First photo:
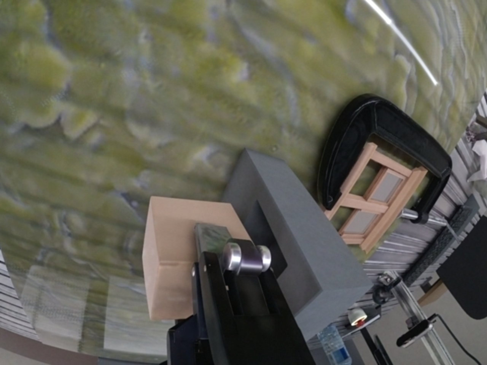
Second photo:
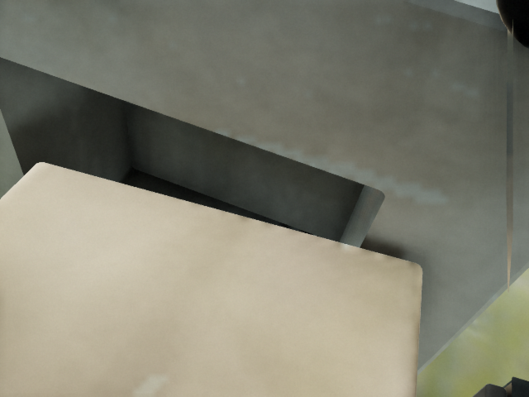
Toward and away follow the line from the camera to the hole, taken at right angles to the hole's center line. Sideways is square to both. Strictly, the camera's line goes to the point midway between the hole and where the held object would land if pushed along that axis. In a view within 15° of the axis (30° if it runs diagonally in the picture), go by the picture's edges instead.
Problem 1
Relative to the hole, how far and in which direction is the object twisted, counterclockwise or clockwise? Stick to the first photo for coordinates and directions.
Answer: It's twisted 4° counterclockwise.
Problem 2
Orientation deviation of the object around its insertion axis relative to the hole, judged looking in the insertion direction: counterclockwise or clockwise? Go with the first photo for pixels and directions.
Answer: counterclockwise
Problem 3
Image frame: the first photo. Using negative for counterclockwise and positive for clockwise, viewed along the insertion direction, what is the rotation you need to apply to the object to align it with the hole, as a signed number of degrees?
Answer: +4°
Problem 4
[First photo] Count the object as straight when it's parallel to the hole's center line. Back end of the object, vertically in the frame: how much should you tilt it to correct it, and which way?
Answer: 7°, up
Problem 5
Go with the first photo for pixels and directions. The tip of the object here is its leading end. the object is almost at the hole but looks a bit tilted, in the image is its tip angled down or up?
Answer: its tip is angled up.
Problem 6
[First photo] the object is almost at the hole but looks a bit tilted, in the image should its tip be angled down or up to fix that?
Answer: its tip should be angled down.
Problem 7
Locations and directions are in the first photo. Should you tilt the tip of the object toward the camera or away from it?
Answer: toward
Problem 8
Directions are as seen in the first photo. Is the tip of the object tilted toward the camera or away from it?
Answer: away
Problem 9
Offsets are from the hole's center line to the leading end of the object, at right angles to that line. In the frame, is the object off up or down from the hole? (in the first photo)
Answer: down
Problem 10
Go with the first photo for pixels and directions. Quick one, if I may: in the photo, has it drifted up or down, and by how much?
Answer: Down, 1 mm
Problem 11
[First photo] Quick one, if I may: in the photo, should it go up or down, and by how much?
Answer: Up, 1 mm
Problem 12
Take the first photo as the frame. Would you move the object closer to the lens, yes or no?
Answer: Yes
